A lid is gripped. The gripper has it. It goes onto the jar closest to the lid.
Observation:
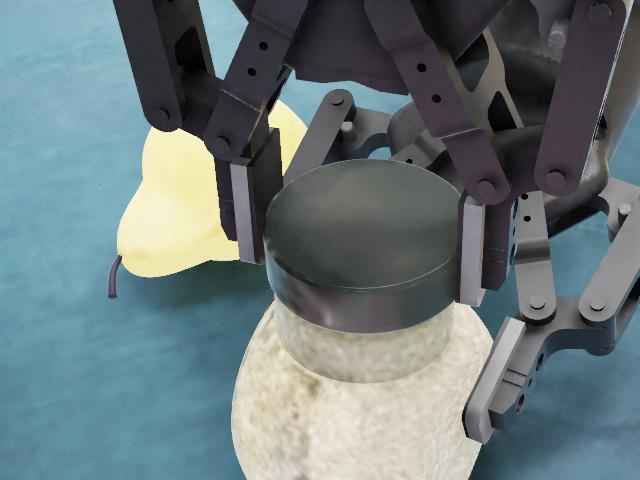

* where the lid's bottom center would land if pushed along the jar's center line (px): (368, 277)
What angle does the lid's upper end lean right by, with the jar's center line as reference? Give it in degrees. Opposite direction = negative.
-1
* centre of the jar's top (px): (364, 280)
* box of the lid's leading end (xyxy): [267, 201, 469, 336]
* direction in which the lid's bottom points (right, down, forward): [0.05, 0.76, 0.65]
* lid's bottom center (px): (368, 264)
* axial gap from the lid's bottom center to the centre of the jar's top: 4.9 mm
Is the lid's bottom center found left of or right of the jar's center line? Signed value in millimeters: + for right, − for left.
1.1
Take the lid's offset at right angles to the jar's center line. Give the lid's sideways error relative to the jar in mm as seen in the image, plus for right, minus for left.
+1.1 mm
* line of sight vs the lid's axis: 48 deg
